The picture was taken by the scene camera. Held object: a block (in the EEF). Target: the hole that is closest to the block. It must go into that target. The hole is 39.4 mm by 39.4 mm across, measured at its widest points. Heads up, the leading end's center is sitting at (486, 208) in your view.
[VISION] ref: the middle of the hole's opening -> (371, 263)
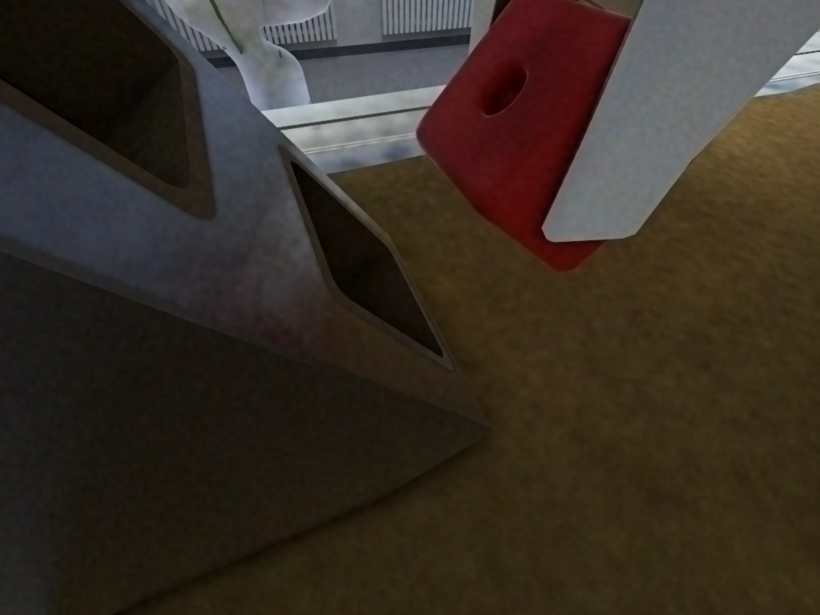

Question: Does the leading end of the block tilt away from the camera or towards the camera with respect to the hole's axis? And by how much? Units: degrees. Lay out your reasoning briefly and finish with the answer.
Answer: If it were straight, the block would be seen about 94° from end-on
It's seen about 86° from end-on
Its back end leans 94 - 86 = 8° towards the camera, so its leading end points away from the camera
Final answer: Away, 8 degrees
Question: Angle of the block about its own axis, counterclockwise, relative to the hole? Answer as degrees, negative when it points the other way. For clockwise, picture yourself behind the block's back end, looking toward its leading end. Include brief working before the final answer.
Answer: Across its leading end, its midline runs from (436, 169) to (524, 238)
Matched to the hole, that would run from (440, 172) to (521, 235)
So it's rolled about 5° clockwise
Final answer: -5
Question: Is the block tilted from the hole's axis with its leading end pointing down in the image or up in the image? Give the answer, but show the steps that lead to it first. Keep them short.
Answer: Leading end at (486, 208)
30 mm back along its center line: (599, 83)
If it were straight, that would be at (613, 113)
The difference has a component of 32.0 px up in the image
At about 5.29 px/mm, that's 32.0 / 5.29 = 6.0 mm
Its back end leans asin(6.0 / 30) = 12° that way, so its leading end points down in the image
Final answer: Down
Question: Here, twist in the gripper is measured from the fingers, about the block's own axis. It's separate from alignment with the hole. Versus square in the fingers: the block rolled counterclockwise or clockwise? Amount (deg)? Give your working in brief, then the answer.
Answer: Across its leading end, its midline runs from (436, 169) to (524, 238)
Square in the fingers, that would run from (434, 167) to (526, 240)
So it's rolled about 3° counterclockwise
Final answer: Counterclockwise, 3 degrees
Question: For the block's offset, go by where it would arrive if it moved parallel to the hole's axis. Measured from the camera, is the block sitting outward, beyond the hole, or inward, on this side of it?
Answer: Outward
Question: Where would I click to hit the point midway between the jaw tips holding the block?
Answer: (531, 189)
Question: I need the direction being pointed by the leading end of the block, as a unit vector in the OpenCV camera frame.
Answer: [-0.63, 0.68, 0.37]
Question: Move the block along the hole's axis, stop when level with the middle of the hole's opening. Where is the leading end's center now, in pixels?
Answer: (389, 280)
